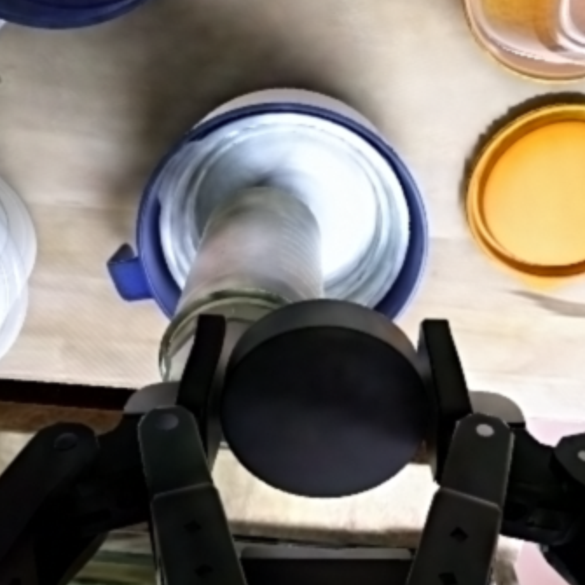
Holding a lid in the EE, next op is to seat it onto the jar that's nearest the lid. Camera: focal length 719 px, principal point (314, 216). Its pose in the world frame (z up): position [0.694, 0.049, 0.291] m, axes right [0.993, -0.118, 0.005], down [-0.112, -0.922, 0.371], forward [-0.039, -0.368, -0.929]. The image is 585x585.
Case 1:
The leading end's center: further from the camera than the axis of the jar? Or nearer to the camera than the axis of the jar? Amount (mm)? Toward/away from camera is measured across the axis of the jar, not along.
Nearer, 13.1 mm

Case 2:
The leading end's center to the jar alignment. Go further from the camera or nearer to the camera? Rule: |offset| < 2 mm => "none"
Further

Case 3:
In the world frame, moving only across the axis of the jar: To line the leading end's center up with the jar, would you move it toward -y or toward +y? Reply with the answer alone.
-y

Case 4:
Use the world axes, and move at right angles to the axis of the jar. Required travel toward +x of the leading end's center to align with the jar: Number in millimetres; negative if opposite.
-23.9

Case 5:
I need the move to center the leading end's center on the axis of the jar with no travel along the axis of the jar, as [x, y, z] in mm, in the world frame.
[-23.9, -8.7, 0.0]

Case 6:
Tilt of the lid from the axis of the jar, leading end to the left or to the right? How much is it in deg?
Right, 1°

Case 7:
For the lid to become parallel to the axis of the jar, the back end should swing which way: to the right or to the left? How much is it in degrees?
Right, 1°

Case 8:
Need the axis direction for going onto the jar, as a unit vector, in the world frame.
[0.00, 0.00, -1.00]

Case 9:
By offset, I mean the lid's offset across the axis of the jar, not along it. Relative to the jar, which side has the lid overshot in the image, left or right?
Right

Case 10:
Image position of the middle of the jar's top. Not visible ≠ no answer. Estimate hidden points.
(241, 386)

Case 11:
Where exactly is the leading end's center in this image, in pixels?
(323, 386)

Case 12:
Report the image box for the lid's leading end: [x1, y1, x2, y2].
[224, 298, 423, 466]

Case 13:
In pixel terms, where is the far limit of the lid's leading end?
(316, 465)

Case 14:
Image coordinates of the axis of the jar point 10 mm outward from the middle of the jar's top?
(237, 408)

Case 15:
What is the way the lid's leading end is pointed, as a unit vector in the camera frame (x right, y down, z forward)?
[0.01, -0.37, 0.93]

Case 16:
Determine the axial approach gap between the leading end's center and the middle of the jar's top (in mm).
16.6 mm

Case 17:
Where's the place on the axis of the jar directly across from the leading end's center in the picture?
(235, 424)

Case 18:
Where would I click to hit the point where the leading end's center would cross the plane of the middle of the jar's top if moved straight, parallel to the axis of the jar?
(322, 350)
